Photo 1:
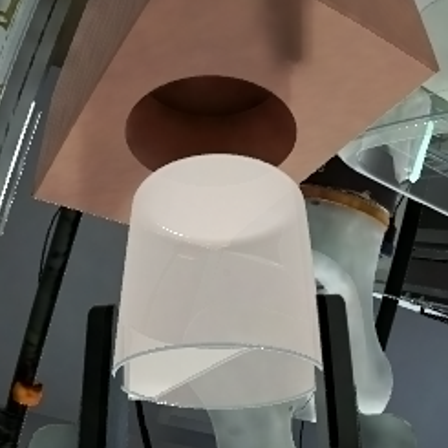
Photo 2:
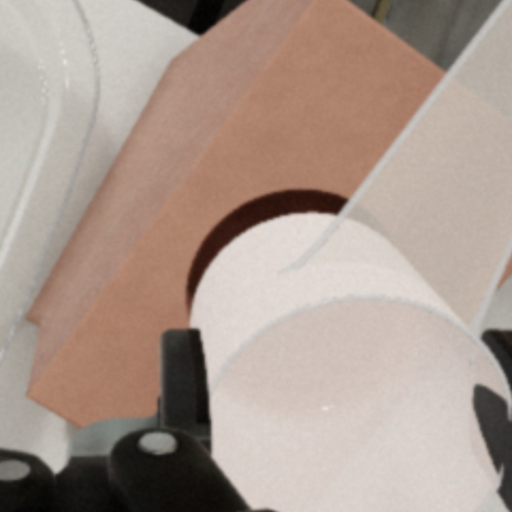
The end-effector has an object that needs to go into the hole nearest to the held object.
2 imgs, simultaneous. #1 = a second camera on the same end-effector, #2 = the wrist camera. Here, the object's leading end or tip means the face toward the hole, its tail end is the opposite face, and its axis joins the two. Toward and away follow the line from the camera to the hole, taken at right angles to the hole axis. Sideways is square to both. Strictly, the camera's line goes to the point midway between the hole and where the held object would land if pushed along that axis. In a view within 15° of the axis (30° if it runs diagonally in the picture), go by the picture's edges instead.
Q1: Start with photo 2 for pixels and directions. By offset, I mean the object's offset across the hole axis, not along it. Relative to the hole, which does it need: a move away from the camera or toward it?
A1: away
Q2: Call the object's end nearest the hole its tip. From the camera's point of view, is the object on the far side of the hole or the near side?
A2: The near side
